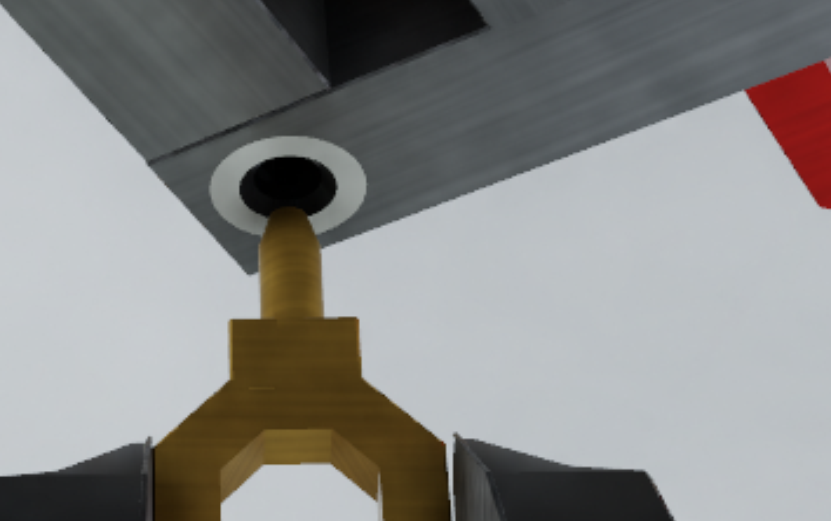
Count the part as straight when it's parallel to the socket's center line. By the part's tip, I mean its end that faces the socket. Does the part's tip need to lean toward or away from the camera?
It needs to lean away from the camera.
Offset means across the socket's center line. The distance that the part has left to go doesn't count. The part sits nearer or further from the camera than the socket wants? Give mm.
Further, 3 mm.
